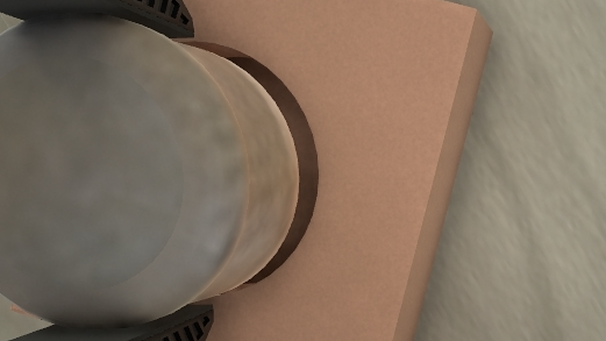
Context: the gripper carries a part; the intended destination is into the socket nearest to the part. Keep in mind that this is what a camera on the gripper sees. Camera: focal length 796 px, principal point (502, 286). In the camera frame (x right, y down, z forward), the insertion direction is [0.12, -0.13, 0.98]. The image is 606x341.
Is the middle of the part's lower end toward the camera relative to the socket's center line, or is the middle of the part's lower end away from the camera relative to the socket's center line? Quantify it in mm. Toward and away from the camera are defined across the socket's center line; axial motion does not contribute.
1 mm away
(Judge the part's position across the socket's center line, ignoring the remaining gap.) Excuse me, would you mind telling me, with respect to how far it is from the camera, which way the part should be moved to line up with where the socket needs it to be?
Nearer the camera
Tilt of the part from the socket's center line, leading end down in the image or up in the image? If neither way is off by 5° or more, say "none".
none
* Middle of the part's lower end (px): (179, 175)
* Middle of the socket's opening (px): (197, 171)
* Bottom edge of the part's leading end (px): (184, 298)
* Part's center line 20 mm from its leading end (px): (136, 175)
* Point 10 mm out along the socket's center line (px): (177, 170)
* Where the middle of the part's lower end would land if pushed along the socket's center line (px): (194, 175)
